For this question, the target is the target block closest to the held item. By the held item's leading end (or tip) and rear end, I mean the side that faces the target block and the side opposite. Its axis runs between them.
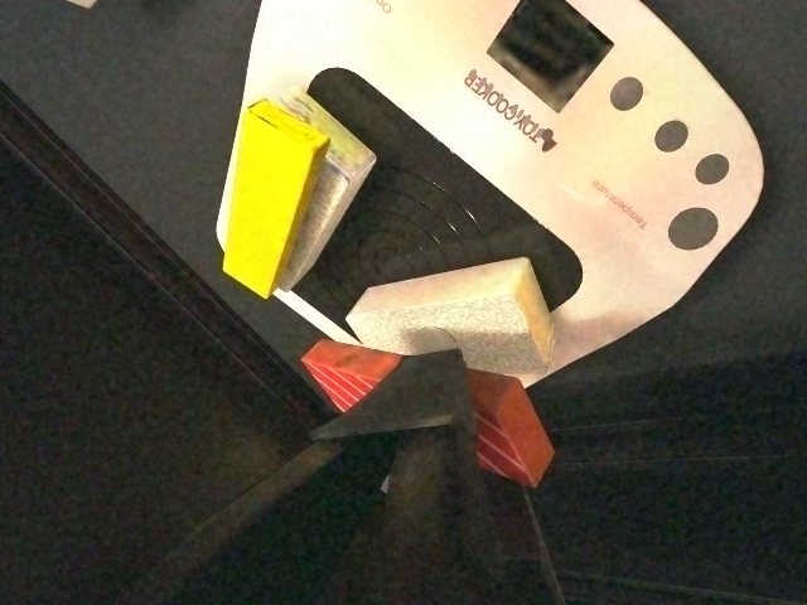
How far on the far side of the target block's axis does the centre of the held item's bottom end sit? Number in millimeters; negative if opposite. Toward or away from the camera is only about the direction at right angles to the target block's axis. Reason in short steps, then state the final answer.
Leading end at (418, 384), target block at (437, 344)
Gap along the axis ≈ 36.4 mm
Pushed straight on, it lands at (460, 302)
Its miss has a component of 48.3 px toward the camera
Scale that way ≈ 1.91 px/mm
Offset = 48.3 / 1.91 = 25.3 mm
So: -25.3
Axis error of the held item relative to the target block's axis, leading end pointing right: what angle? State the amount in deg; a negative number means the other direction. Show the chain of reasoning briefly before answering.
Leading end at (418, 384)
10 mm back along its center line: (396, 411)
If it were straight, that would be at (404, 412)
The difference has a component of 7.1 px left
At about 3.8 px/mm, that's 7.1 / 3.8 = 1.9 mm
Its rear end leans asin(1.9 / 10) = 11° that way, so its leading end points right
So: 11
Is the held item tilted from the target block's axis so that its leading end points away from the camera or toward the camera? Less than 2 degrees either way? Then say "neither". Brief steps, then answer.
Leading end at (418, 384)
10 mm back along its center line: (396, 411)
If it were straight, that would be at (404, 412)
The difference has a component of 3.4 px away from the camera
At about 1.92 px/mm, that's 3.4 / 1.92 = 1.8 mm
Its rear end leans asin(1.8 / 10) = 10° that way, so its leading end points toward the camera
So: Toward
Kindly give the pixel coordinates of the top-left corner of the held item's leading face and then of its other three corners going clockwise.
(321, 336), (521, 375), (557, 452), (359, 389)
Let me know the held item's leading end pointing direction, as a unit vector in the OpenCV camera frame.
[0.59, -0.63, 0.49]
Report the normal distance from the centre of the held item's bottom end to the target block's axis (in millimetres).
25.3 mm
